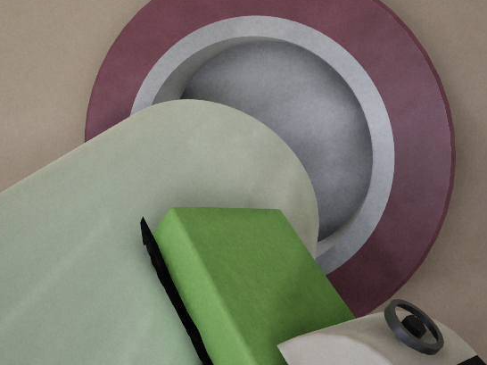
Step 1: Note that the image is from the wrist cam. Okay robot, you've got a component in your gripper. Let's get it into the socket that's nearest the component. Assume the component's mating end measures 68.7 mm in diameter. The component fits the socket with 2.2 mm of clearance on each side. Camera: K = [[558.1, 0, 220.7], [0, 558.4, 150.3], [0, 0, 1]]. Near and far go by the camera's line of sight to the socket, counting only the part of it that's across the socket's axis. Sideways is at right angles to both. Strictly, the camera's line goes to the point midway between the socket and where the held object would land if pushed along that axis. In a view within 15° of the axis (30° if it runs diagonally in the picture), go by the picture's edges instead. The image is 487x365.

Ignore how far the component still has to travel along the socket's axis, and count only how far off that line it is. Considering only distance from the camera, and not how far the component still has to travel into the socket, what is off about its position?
It is too far from the camera
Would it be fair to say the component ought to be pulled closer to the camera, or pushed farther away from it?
pulled
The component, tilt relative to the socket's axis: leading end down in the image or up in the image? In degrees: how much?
up, 14°
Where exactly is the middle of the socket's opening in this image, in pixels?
(250, 156)
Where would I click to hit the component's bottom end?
(203, 207)
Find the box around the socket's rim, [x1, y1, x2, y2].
[142, 36, 372, 272]
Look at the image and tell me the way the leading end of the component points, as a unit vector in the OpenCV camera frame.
[0.28, -0.39, 0.88]
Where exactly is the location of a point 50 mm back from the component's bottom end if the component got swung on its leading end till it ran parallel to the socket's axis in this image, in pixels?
(118, 261)
